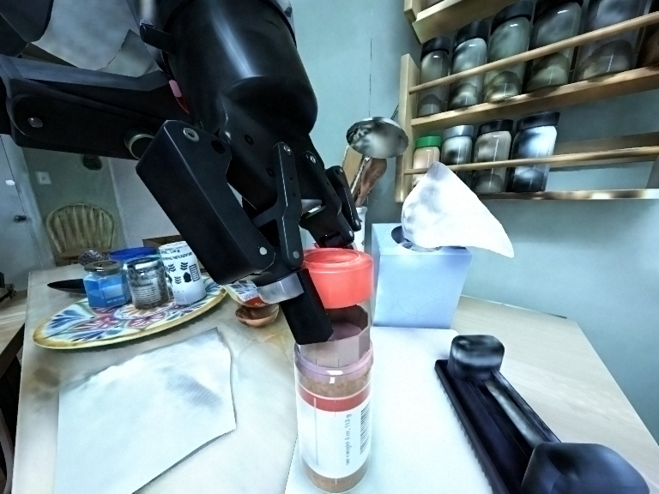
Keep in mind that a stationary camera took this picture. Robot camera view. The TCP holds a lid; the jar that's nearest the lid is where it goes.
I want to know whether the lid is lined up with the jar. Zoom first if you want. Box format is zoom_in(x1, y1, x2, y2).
zoom_in(260, 210, 420, 370)
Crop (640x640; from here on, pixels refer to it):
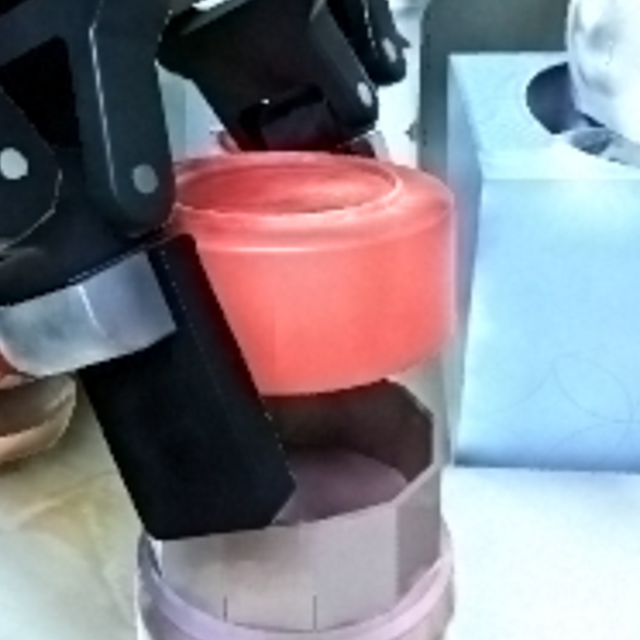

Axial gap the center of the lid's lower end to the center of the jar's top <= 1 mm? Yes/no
no

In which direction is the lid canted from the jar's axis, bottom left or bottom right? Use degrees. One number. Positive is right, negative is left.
-0.1

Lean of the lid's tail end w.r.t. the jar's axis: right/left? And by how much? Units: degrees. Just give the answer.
0.1° right
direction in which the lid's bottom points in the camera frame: [0.01, 0.98, 0.22]
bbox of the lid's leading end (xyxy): [99, 251, 455, 395]
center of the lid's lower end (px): (277, 309)
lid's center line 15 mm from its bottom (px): (276, 218)
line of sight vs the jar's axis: 58.6°
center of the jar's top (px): (293, 430)
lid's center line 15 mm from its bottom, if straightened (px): (276, 218)
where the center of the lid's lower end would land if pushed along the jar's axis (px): (279, 427)
